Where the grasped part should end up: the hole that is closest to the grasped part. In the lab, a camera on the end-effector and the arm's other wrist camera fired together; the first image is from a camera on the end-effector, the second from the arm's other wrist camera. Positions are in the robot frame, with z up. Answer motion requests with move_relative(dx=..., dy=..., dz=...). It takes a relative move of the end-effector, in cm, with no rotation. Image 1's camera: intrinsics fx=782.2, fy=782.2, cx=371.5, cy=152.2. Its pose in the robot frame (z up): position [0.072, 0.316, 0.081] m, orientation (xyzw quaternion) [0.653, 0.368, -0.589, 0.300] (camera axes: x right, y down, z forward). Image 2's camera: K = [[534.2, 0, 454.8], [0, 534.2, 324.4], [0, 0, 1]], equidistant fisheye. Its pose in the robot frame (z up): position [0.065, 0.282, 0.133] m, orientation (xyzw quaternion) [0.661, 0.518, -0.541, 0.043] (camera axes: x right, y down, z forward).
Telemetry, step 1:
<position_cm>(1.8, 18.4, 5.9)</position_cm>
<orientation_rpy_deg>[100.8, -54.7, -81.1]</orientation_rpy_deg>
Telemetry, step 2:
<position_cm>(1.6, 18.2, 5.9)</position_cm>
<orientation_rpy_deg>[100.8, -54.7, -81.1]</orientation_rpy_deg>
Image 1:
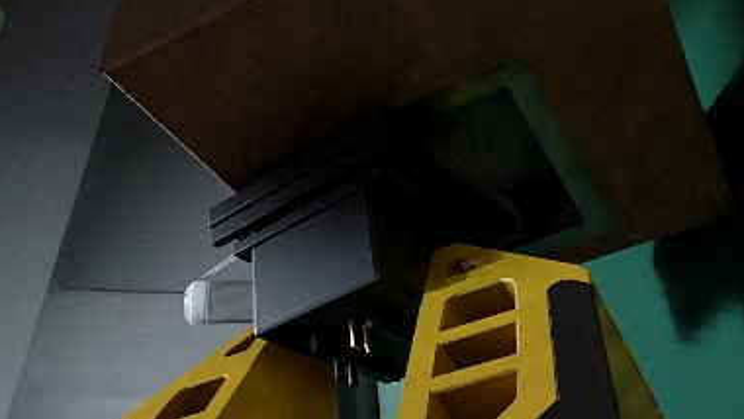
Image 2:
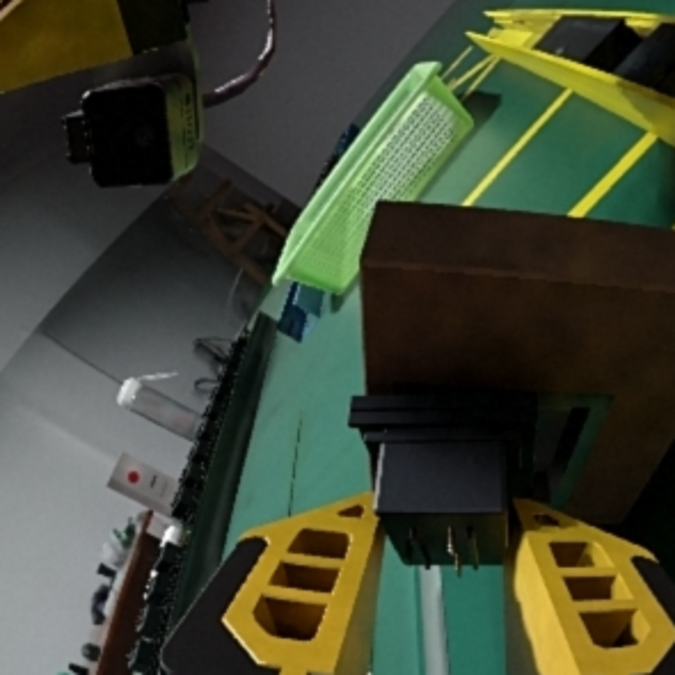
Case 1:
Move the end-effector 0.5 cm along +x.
move_relative(dx=0.5, dy=0.0, dz=0.0)
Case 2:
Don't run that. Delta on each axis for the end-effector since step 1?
(-0.2, -0.2, 0.0)
